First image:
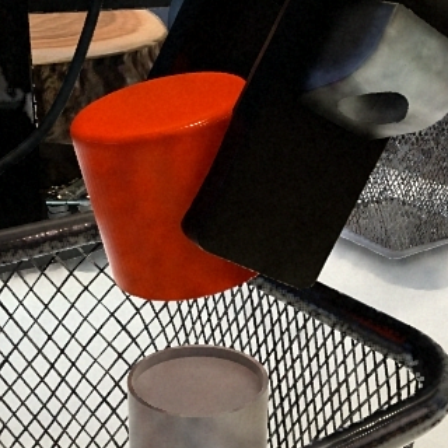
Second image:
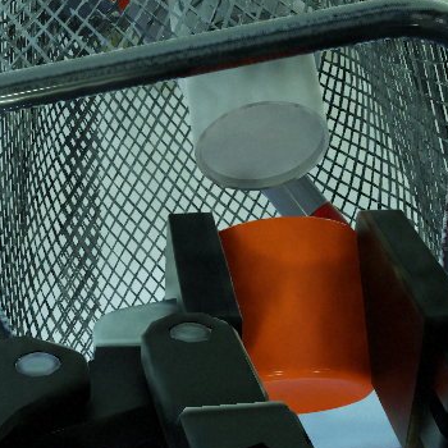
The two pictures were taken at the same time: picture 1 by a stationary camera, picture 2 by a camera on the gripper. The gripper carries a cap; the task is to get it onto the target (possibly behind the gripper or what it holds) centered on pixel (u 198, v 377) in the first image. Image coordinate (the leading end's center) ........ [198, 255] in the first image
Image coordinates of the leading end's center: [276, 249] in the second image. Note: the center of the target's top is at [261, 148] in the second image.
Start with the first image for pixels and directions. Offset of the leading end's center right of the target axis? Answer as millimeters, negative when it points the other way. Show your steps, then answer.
Leading end at [198, 255], target at [198, 377]
Gap along the axis ≈ 21.9 mm
Pushed straight on, it lands at [197, 376]
Its miss has a component of 0.5 px left
Scale that way ≈ 6.0 px/mm
Offset = 0.5 / 6.0 = 0.1 mm
Final answer: -0.1
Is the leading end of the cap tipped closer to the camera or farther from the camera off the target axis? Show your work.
If it were straight, the cap would be seen about 67° from end-on
It's seen about 63° from end-on
Its rear end leans 67 - 63 = 4° closer to the camera, so its leading end points farther from the camera
Final answer: farther
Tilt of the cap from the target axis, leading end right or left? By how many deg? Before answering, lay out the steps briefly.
Leading end at [198, 255]
20 mm back along its center line: [167, 136]
If it were straight, that would be at [198, 130]
The difference has a component of 30.4 px left
At about 6.85 px/mm, that's 30.4 / 6.85 = 4.4 mm
Its rear end leans asin(4.4 / 20) = 13° that way, so its leading end points right
Final answer: 13 deg right
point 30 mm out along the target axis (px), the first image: [198, 207]
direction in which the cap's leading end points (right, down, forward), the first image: [0.19, 0.85, 0.50]
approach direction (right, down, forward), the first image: [-0.03, 0.91, 0.42]
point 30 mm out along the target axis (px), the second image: [285, 290]
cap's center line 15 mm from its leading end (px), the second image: [283, 336]
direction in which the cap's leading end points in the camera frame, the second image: [-0.03, -0.95, 0.30]
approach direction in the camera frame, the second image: [-0.05, -0.86, 0.52]
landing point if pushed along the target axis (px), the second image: [259, 148]
